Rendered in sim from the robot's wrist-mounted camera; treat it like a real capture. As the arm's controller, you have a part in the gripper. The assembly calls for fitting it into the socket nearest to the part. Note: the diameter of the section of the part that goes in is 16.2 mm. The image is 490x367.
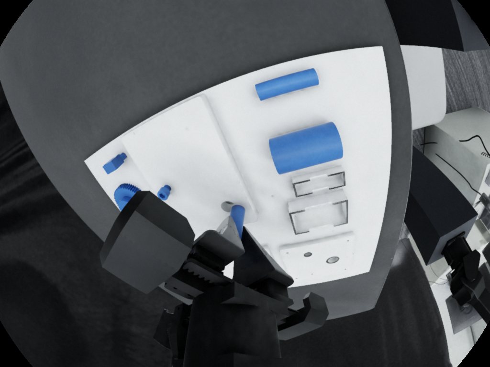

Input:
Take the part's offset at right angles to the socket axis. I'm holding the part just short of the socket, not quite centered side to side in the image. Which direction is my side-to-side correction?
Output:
Leftward.
